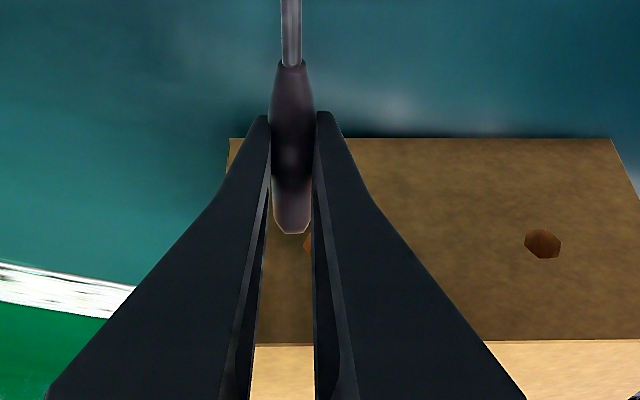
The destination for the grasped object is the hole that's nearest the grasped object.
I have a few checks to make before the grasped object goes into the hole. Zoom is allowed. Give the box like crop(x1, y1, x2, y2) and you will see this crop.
crop(210, 130, 380, 300)
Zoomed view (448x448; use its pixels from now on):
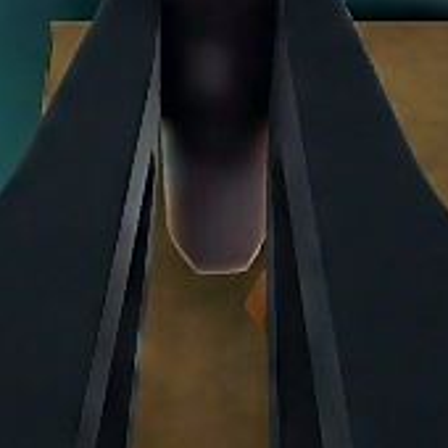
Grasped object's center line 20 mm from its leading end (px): (218, 116)
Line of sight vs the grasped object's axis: 35 deg
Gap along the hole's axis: 1.10 cm
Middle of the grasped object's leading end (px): (219, 245)
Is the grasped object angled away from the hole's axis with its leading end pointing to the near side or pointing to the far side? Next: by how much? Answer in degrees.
0 deg
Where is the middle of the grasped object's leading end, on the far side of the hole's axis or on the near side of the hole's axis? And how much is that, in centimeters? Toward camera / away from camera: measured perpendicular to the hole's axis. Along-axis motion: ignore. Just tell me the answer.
0.05 cm to the near side
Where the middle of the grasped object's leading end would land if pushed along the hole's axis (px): (220, 304)
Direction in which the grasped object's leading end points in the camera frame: [-0.03, 0.61, 0.79]
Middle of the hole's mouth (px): (295, 302)
